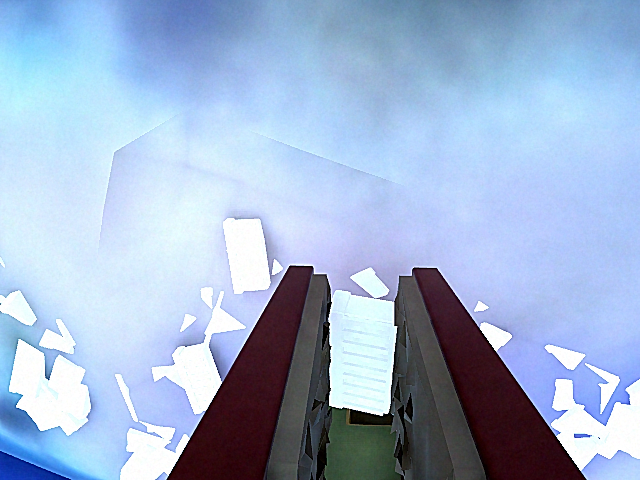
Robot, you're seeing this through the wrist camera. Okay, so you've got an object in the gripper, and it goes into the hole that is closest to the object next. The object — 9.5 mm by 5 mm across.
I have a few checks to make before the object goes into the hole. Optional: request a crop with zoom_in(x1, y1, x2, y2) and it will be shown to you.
zoom_in(160, 170, 470, 480)
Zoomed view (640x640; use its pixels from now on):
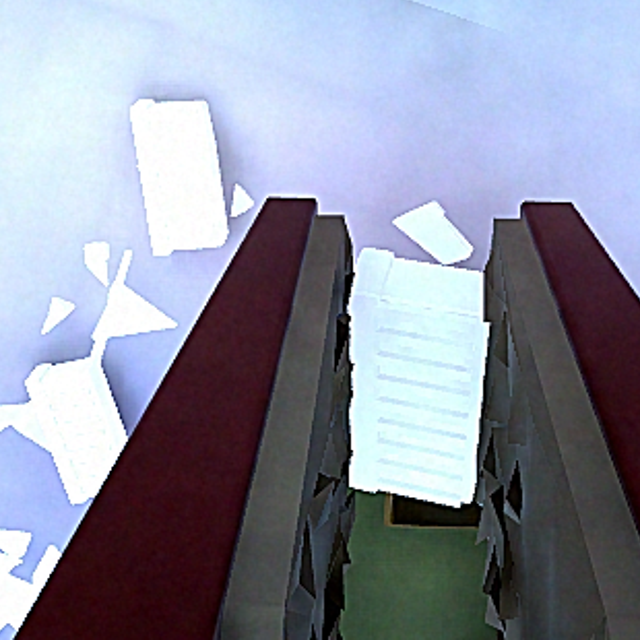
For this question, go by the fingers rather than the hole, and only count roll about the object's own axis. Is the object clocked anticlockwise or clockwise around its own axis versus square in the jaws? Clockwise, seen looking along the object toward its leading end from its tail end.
clockwise
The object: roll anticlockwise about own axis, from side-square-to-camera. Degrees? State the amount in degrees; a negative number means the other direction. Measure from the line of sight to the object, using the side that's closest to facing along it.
-10.0
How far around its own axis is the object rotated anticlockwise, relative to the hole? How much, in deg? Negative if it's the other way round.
-11.2
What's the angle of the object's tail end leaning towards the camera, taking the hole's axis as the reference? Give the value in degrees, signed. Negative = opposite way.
+18.7
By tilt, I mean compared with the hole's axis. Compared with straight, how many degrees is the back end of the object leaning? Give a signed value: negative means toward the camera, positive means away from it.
-18.7°
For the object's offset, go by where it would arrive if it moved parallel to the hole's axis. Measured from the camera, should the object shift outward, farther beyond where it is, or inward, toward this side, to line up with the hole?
Outward
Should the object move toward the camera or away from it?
away
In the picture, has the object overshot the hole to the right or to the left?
It has overshot to the left.
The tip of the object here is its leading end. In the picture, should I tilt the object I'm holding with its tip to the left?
No
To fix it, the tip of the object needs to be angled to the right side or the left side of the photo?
It needs to be angled to the right side.
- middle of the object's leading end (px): (414, 475)
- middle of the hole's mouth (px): (449, 504)
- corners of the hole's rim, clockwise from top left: (391, 483), (507, 486), (512, 528), (389, 524)
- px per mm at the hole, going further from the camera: 7.0
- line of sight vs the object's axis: 37.1°
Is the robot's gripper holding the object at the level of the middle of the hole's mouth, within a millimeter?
no
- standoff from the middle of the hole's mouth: 8.6 mm
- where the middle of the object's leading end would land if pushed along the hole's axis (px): (415, 569)
